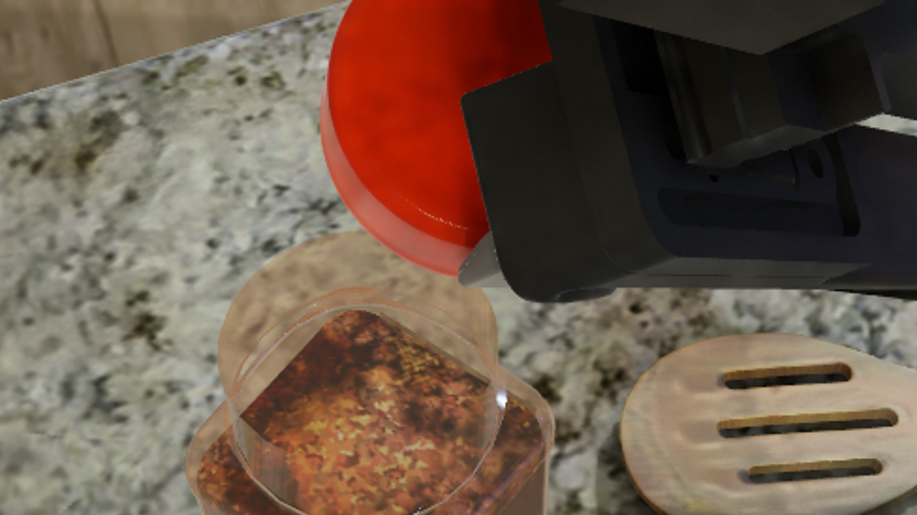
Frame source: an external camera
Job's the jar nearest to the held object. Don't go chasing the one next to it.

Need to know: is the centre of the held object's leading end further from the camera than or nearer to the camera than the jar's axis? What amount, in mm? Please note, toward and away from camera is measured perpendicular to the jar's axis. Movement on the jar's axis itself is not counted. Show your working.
Bottom at (482, 123), jar at (357, 341)
Gap along the axis ≈ 26.3 mm
Pushed straight on, it lands at (483, 214)
Its miss has a component of 118.3 px further from the camera
Scale that way ≈ 4.42 px/mm
Offset = 118.3 / 4.42 = 26.8 mm
Answer: 26.8 mm further
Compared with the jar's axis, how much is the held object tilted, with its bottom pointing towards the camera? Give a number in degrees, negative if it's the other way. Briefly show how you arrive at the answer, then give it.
Bottom at (482, 123)
20 mm back along its center line: (498, 84)
If it were straight, that would be at (482, 43)
The difference has a component of 35.1 px nearer to the camera
At about 4.55 px/mm, that's 35.1 / 4.55 = 7.7 mm
Its rear end leans asin(7.7 / 20) = 23° that way, so its bottom points further from the camera
Answer: -23
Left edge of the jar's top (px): (215, 350)
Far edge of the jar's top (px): (353, 227)
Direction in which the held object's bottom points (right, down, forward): [-0.04, 0.18, 0.98]
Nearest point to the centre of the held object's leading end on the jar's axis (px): (346, 255)
